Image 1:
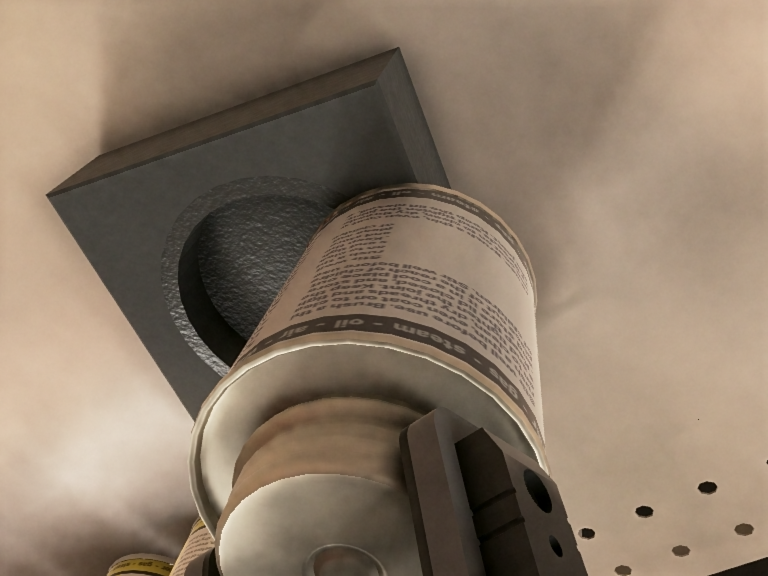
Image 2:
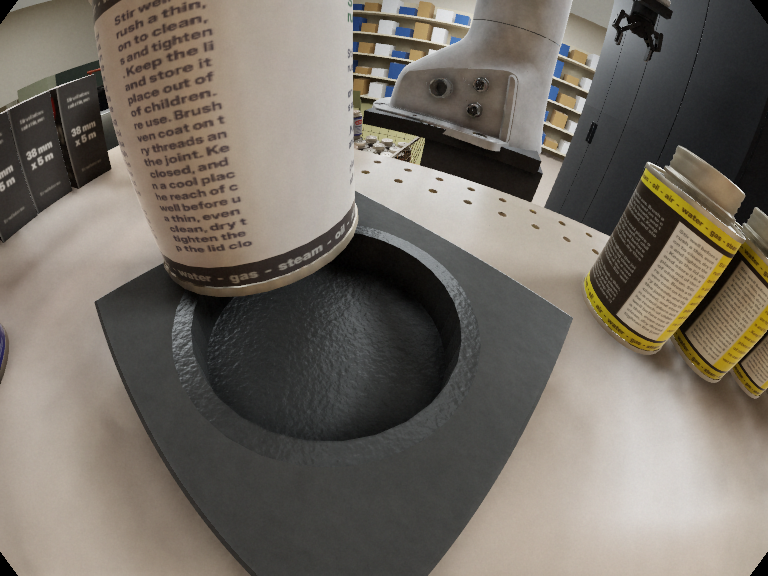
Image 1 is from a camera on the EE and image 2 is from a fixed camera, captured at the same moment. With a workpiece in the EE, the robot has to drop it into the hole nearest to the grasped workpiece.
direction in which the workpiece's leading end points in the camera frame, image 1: [0.15, -0.44, 0.89]
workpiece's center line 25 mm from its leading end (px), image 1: (403, 342)
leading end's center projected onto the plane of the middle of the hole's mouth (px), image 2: (258, 236)
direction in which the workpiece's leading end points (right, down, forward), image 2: [-0.03, 0.71, 0.70]
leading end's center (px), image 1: (414, 296)
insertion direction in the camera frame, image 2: [-0.15, 0.72, 0.68]
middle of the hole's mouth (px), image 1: (292, 304)
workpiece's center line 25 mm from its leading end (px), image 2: (242, 152)
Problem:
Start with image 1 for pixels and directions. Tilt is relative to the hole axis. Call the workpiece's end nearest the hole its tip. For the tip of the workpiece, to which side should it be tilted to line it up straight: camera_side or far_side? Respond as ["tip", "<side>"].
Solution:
["tip", "camera_side"]
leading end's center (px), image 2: (257, 224)
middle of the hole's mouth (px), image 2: (326, 306)
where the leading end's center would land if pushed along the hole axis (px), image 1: (417, 287)
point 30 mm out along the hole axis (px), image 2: (331, 203)
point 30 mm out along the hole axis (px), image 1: (258, 367)
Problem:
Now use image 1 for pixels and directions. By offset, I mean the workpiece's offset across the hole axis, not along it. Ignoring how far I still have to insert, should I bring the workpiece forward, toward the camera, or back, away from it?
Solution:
I should bring it back.
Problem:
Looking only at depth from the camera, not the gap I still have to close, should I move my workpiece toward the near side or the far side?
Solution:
Toward the far side.
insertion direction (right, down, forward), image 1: [0.19, -0.53, 0.82]
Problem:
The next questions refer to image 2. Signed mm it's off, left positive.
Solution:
19 mm
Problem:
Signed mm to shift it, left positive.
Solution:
-19 mm
